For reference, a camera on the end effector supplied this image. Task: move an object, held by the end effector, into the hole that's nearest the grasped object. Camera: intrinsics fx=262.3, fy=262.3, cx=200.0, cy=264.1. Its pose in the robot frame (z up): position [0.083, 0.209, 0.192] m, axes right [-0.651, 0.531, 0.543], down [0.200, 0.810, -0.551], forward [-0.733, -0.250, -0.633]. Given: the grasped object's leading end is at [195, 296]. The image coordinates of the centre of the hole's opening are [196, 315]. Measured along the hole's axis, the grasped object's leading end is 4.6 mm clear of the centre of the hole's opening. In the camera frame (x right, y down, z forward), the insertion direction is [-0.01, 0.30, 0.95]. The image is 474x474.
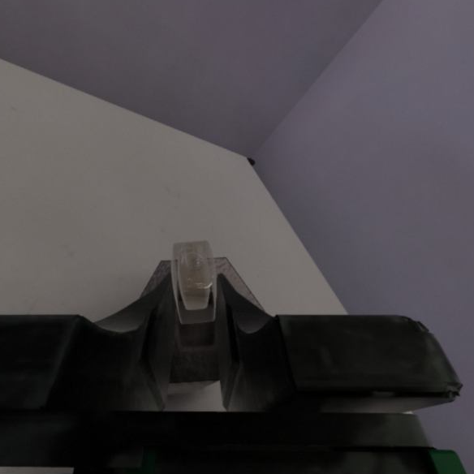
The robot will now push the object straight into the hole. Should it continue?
Not yet. Tilt the object's back end 15° toward the bottom of the picture, pivoting on its leading end. Twist it 2° clockwise, as seen from its back end. Move the object 0.8 mm right and 10.5 mm toward the bottom of the picture. Then slide it straight in.
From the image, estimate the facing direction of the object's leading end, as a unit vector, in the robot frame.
[-0.52, 0.24, -0.82]
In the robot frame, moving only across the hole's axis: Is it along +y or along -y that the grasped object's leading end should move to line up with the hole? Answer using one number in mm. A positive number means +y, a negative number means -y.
9.3
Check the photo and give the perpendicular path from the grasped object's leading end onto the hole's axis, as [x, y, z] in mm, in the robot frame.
[3.8, 9.3, -3.1]
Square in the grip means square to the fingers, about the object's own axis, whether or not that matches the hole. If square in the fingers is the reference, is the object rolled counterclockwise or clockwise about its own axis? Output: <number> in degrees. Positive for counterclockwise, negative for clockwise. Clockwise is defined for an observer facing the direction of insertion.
6
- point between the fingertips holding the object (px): [195, 269]
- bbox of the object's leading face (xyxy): [176, 271, 216, 325]
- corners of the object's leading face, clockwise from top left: [176, 274], [209, 271], [216, 321], [178, 325]
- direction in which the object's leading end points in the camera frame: [0.02, 0.54, 0.84]
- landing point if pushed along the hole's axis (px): [195, 298]
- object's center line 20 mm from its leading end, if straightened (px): [195, 289]
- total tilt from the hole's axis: 15°
